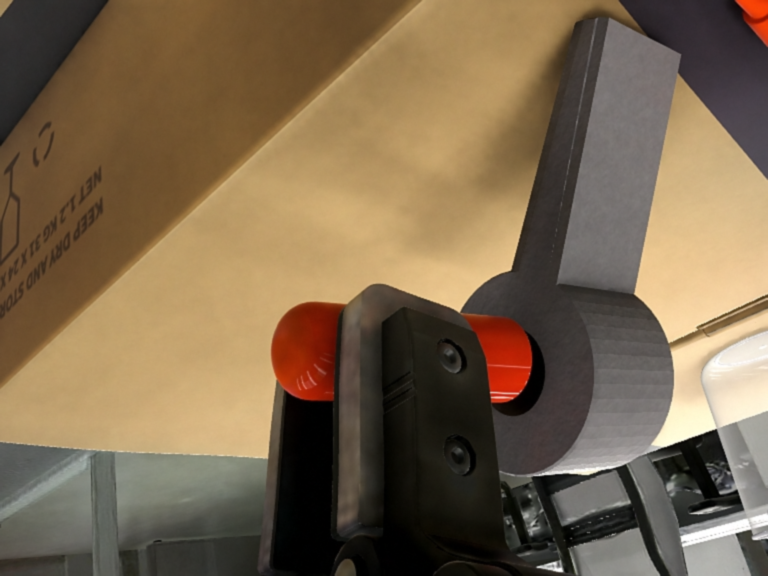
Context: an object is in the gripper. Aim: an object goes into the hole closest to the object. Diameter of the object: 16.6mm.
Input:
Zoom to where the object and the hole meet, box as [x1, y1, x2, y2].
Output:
[190, 100, 650, 560]
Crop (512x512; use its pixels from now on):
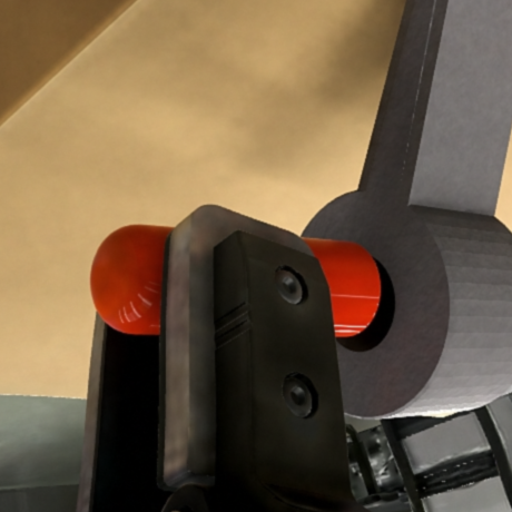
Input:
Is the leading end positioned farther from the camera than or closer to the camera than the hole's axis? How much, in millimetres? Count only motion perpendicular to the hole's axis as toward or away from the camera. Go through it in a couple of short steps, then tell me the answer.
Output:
Leading end at (347, 288), hole at (357, 301)
Gap along the axis ≈ 6.4 mm
Pushed straight in, it lands at (372, 289)
Its miss has a component of 14.6 px closer to the camera
Scale that way ≈ 4.05 px/mm
Offset = 14.6 / 4.05 = 3.6 mm
Answer: closer, 3.6 mm
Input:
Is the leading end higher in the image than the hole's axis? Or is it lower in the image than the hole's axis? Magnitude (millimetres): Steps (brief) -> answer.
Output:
Leading end at (347, 288), hole at (357, 301)
Gap along the axis ≈ 6.4 mm
Pushed straight in, it lands at (372, 289)
Its miss has a component of 12.5 px up in the image
Scale that way ≈ 5.51 px/mm
Offset = 12.5 / 5.51 = 2.3 mm
Answer: higher, 2.3 mm
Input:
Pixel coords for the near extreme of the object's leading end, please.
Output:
(382, 289)
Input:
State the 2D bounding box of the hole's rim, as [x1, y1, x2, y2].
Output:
[323, 253, 395, 352]
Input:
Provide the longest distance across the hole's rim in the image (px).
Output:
99 px
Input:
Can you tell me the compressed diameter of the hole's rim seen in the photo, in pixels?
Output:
72 px
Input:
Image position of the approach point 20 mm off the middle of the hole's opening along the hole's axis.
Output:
(273, 299)
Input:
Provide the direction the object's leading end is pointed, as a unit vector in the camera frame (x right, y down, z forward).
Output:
[0.82, 0.09, 0.56]
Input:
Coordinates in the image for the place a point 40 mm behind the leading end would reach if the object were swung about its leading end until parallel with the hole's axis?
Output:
(151, 279)
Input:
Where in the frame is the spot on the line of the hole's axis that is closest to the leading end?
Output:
(332, 300)
